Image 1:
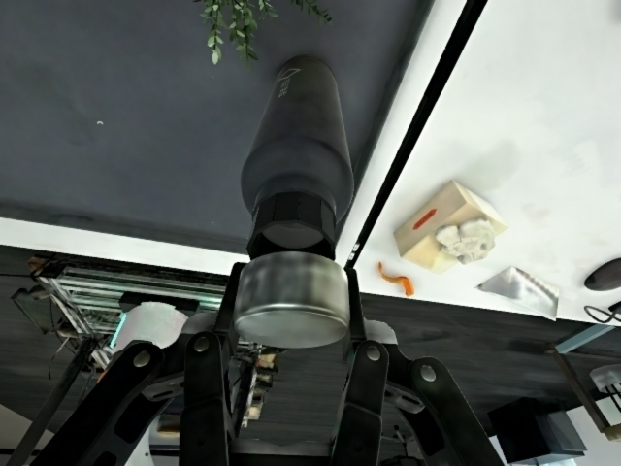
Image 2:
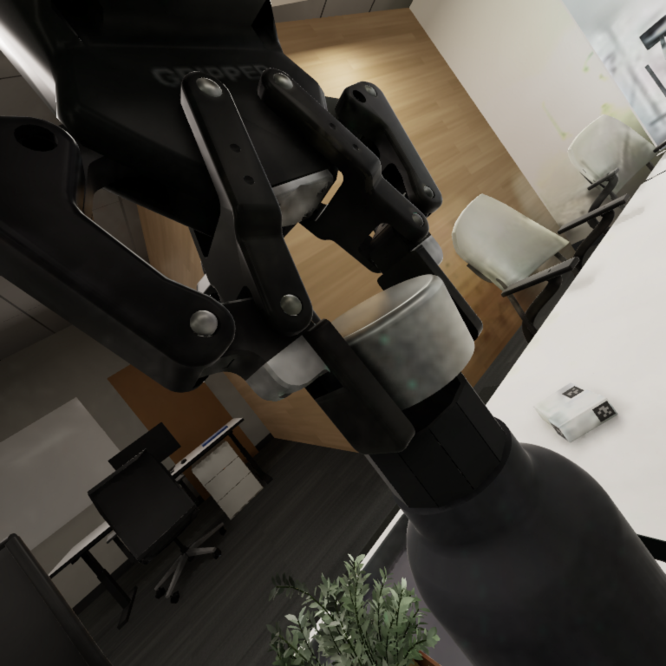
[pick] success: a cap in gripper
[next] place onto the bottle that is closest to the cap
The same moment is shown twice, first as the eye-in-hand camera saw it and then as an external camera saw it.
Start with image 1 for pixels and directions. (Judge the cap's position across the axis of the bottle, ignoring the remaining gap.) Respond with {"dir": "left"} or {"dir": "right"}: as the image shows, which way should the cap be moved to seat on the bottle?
{"dir": "left"}

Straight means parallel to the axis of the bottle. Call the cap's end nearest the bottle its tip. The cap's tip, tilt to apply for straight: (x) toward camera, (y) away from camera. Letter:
y

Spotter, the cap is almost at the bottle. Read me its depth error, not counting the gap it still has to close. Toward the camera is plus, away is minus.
-5.2 mm

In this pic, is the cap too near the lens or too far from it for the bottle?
Too far

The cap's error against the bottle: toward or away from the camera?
Away
